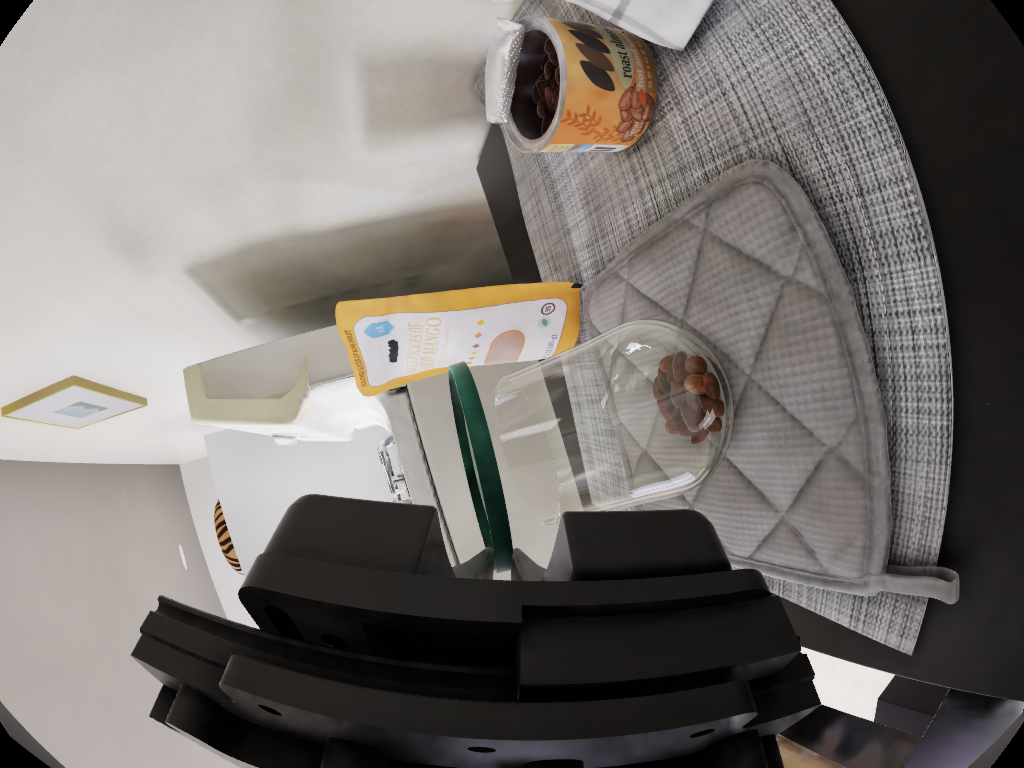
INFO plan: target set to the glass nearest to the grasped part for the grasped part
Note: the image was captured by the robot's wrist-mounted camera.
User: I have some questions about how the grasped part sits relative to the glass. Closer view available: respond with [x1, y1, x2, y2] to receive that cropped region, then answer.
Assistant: [390, 340, 670, 620]
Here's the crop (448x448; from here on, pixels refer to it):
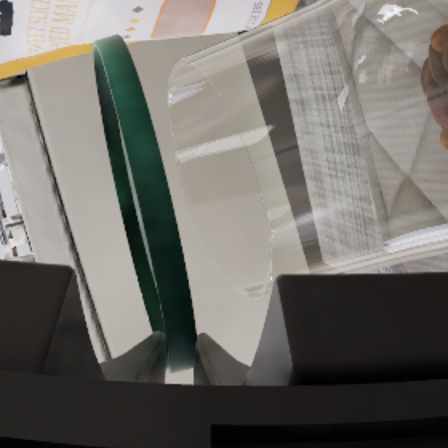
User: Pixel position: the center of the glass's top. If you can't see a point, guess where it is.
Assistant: (211, 181)
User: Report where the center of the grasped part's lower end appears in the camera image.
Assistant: (151, 201)
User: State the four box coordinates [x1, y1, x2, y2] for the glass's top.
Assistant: [165, 57, 270, 301]
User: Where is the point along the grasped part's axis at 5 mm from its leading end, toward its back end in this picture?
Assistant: (132, 205)
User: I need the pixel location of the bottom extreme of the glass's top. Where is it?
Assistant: (250, 301)
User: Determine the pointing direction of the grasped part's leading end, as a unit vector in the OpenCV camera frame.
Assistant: [0.96, -0.19, 0.19]
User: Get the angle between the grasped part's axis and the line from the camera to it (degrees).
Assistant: 85
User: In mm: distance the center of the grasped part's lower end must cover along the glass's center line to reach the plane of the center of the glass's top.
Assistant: 18.6 mm
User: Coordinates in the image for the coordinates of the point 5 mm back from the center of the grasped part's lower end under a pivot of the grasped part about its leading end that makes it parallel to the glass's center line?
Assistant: (133, 207)
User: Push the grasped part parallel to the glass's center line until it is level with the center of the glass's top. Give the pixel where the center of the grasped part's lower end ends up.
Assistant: (215, 181)
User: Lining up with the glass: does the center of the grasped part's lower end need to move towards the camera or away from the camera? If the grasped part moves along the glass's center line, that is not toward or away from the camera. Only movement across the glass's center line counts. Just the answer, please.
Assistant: Away
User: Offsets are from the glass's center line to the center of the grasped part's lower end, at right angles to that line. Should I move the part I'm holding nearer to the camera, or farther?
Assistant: I should move it farther.
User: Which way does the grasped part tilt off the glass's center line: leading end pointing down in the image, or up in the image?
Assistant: Down
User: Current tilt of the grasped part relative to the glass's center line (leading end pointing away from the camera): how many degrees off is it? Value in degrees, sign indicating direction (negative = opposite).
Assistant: -6
